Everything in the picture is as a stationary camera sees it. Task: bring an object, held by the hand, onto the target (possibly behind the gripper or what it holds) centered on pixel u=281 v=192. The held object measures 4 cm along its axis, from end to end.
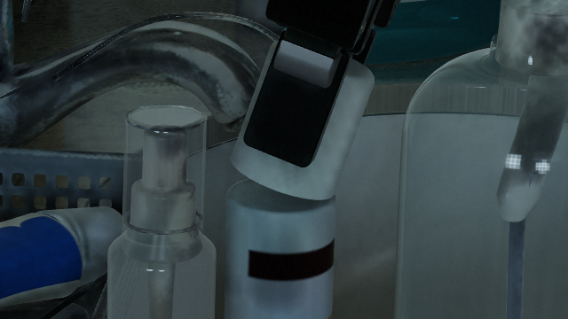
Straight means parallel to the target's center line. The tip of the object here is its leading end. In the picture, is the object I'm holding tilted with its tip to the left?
Yes
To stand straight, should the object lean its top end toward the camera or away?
toward
